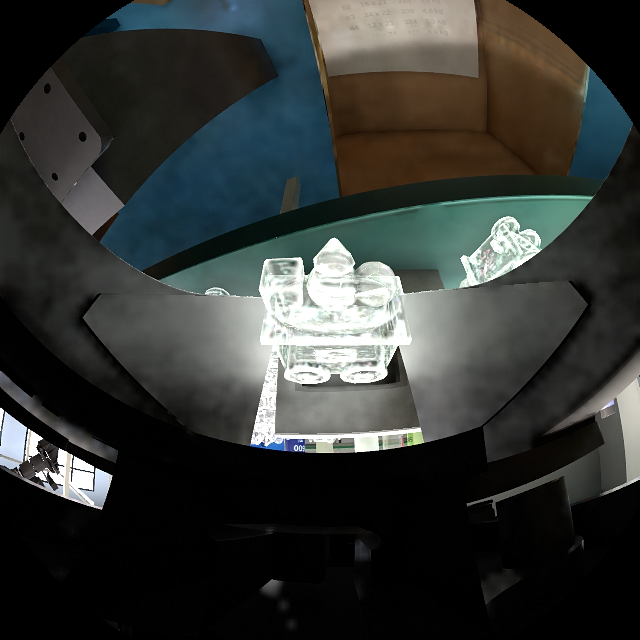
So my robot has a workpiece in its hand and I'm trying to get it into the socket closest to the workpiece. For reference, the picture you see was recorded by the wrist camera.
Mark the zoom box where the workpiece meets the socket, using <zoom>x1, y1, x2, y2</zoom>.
<zoom>190, 190, 430, 430</zoom>
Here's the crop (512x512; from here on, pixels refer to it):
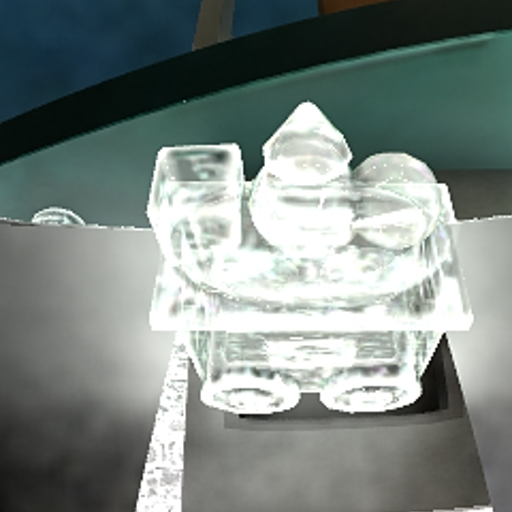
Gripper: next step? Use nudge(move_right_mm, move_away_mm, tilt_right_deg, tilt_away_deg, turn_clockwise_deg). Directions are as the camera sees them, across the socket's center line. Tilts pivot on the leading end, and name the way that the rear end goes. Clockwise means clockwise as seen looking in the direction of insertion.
nudge(7.8, 2.4, 0, -1, -1)
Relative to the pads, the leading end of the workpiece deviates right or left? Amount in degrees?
right, 1°
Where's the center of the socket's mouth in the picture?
(341, 349)
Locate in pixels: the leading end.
(310, 351)
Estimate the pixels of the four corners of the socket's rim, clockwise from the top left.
(241, 291), (431, 282), (450, 412), (238, 422)
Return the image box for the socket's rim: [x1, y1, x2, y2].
[238, 282, 450, 422]
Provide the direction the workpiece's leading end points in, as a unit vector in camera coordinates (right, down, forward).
[0.08, 0.53, 0.85]
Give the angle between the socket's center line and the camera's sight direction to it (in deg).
23°
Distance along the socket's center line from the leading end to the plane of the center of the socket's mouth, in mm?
4.1 mm
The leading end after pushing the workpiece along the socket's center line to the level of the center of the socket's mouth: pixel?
(310, 358)
